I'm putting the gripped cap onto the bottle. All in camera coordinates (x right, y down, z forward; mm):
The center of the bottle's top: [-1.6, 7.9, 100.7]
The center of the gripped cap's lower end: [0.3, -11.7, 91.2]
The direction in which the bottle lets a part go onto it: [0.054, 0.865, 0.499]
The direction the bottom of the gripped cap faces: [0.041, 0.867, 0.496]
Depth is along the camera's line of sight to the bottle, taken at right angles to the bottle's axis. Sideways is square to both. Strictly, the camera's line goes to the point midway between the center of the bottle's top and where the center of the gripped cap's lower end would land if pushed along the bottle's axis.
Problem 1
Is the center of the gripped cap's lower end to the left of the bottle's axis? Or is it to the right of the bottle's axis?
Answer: right
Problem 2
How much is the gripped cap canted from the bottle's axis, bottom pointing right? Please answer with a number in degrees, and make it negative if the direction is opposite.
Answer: -1
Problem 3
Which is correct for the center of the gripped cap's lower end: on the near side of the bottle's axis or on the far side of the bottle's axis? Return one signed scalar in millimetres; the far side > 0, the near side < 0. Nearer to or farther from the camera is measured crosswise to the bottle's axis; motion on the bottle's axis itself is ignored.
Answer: 1.4
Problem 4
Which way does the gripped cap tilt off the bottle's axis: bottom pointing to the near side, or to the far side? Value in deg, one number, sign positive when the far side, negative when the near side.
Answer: 0
